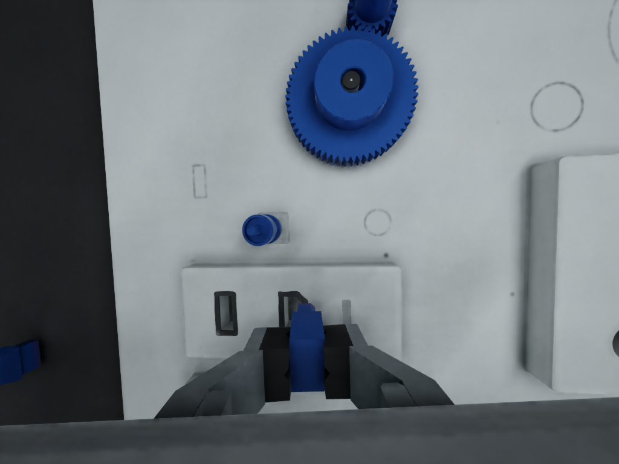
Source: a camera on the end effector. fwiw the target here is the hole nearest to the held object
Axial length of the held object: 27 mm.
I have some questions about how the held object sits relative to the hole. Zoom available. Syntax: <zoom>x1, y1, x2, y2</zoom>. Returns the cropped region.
<zoom>250, 250, 360, 360</zoom>
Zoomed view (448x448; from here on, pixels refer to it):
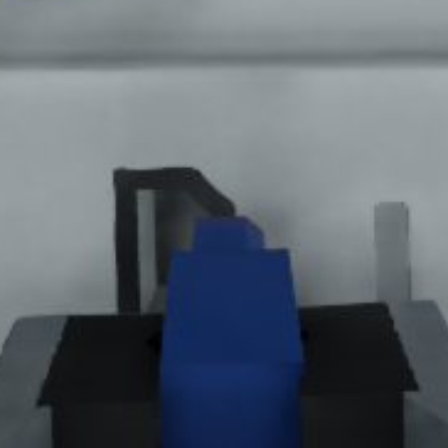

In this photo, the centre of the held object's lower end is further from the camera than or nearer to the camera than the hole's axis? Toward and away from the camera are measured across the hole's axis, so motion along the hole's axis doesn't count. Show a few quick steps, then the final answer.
Leading end at x=229, y=281, hole at x=175, y=260
Gap along the axis ≈ 9.0 mm
Pushed straight in, it lands at x=237, y=248
Its miss has a component of 30.9 px nearer to the camera
Scale that way ≈ 7.56 px/mm
Offset = 30.9 / 7.56 = 4.1 mm
Answer: nearer

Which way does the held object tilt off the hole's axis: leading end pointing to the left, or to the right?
left

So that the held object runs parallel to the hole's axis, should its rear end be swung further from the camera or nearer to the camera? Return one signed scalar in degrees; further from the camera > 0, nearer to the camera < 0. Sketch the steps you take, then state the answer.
Leading end at x=229, y=281
20 mm back along its center line: x=231, y=412
If it were straight, that would be at x=206, y=384
The difference has a component of 20.3 px further from the camera
At about 10.29 px/mm, that's 20.3 / 10.29 = 2.0 mm
Its rear end leans asin(2.0 / 20) = 6° that way, so its leading end points nearer to the camera
Answer: -6

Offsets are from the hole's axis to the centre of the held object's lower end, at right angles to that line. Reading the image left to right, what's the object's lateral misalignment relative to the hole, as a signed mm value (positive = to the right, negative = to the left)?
+7.1 mm

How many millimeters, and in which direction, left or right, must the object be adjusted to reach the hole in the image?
7.1 mm, left
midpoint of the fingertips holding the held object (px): x=230, y=369
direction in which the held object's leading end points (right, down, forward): [-0.02, -0.19, 0.98]
